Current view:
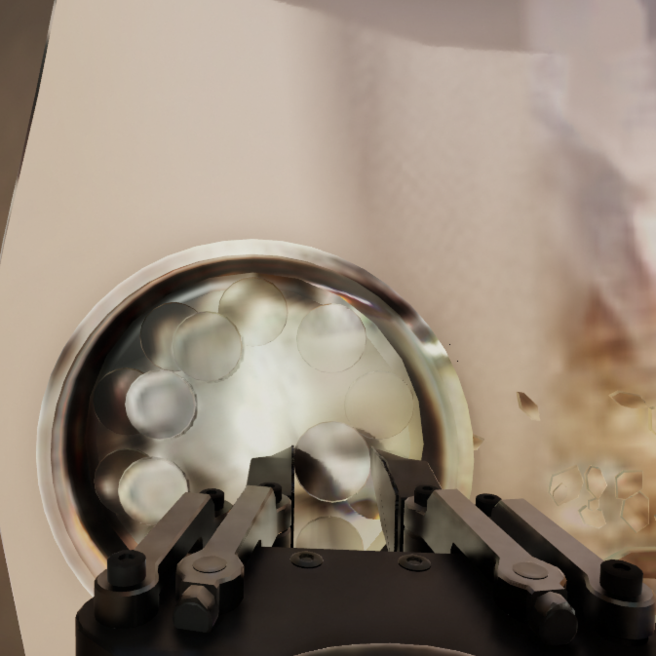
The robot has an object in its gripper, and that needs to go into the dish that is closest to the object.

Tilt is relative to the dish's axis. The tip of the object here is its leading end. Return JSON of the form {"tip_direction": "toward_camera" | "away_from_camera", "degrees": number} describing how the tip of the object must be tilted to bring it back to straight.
{"tip_direction": "toward_camera", "degrees": 20}

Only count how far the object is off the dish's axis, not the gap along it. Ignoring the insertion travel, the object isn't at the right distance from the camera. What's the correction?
Move it farther from the camera.

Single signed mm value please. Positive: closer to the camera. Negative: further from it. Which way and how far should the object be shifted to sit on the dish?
-5.5

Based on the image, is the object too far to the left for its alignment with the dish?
No

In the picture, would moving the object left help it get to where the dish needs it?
Yes
